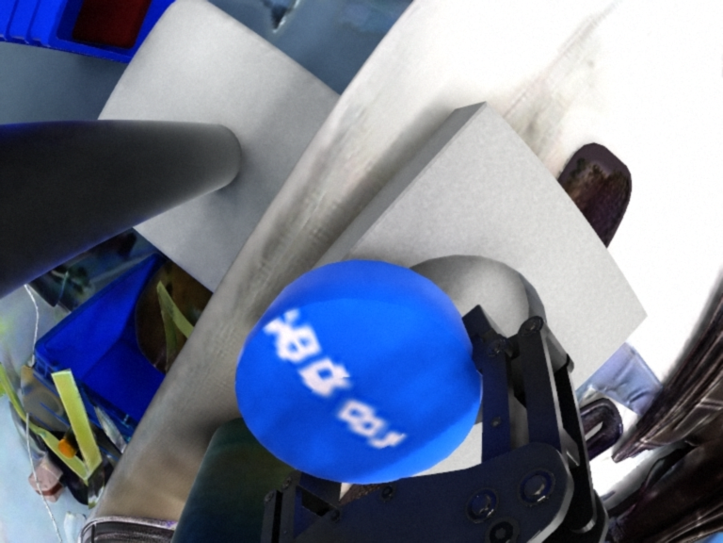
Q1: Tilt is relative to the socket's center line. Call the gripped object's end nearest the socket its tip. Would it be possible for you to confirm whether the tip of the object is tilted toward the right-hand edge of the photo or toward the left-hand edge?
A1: It is tilted toward the right-hand edge.
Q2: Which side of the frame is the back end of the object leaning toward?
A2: Left
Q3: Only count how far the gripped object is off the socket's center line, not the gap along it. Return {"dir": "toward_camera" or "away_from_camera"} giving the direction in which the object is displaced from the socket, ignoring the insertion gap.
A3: {"dir": "toward_camera"}
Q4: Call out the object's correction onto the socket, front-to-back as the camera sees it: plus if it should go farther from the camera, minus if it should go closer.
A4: +10 mm
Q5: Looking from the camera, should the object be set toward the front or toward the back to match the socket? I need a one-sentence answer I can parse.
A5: It should be set toward the back.
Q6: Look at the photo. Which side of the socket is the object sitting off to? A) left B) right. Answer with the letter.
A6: A
